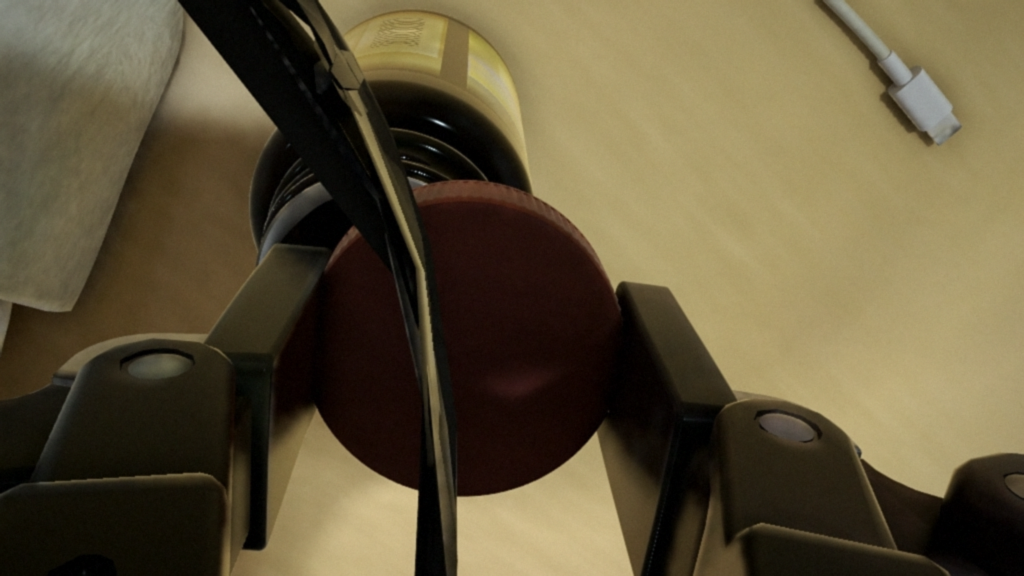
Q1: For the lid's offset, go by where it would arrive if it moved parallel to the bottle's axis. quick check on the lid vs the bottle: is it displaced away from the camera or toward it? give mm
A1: away from the camera, 0.7 mm
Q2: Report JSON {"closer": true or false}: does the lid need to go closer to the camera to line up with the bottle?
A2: {"closer": true}
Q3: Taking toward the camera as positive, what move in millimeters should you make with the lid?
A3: 0.7 mm
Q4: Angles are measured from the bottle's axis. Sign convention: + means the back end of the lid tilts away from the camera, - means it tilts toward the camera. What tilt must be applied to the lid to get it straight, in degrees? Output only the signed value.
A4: +11
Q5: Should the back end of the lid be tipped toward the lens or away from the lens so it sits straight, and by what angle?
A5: Away from the lens, 11°
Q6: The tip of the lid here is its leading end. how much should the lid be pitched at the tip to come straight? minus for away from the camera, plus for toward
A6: +11°
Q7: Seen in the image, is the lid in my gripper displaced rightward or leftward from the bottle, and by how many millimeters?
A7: Rightward, 12.5 mm
